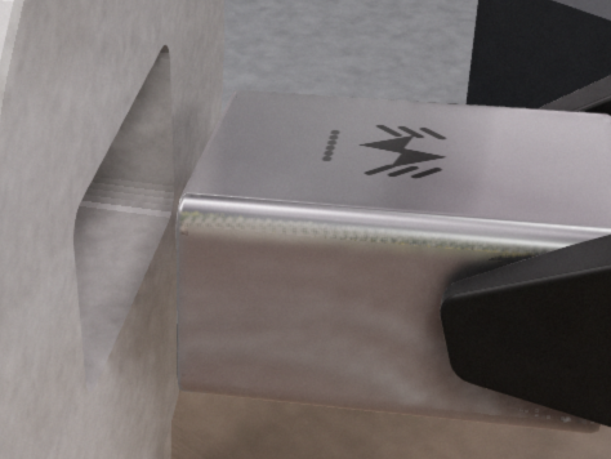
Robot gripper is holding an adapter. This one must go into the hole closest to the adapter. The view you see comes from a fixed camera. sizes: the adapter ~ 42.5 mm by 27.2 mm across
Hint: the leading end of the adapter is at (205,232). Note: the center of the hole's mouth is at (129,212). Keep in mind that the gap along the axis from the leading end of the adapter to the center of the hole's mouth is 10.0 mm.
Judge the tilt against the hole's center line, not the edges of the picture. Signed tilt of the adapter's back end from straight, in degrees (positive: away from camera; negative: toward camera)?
+1.8°

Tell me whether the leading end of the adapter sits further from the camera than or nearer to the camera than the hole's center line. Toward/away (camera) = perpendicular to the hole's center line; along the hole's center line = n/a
further

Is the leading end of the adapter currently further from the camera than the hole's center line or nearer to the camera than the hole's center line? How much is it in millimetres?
3.0 mm further

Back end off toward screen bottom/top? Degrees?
Toward screen top, 2.7°

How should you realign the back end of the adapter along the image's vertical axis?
Tilt it down
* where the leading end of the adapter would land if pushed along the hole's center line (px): (134,223)

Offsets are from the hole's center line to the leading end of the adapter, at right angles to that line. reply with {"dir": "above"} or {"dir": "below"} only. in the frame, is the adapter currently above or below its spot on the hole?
{"dir": "below"}
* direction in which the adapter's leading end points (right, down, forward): [-0.98, -0.10, 0.19]
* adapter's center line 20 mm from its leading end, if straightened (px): (355,252)

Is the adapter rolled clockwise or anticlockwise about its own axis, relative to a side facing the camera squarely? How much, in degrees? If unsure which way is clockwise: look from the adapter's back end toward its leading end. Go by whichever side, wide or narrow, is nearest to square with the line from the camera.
25.5 degrees anticlockwise

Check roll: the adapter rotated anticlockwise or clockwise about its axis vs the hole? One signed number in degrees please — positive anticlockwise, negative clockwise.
-11.1

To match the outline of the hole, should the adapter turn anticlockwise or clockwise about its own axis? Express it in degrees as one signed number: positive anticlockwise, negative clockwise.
11.1
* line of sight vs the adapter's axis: 80.4 degrees
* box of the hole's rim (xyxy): [71, 34, 174, 404]
